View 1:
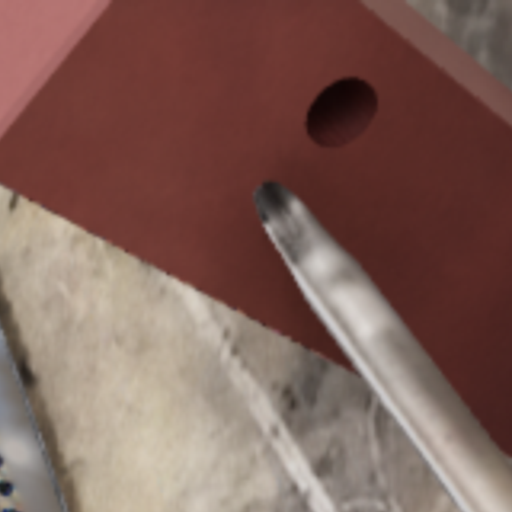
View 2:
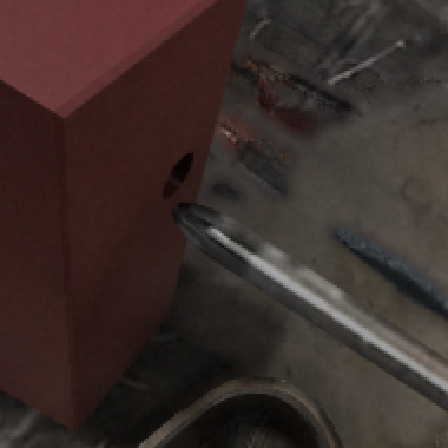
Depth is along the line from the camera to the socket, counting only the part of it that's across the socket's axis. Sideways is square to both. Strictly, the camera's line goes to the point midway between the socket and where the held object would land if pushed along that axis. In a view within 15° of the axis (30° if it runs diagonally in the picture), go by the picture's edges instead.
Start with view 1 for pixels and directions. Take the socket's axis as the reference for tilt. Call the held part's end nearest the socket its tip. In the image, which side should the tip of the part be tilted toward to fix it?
Left
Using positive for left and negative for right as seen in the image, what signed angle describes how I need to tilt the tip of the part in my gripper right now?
2°
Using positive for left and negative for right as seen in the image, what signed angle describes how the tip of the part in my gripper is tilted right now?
-2°
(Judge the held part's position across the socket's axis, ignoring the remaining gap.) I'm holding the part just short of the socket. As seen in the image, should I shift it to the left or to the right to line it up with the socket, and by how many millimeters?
To the right, 9.3 mm
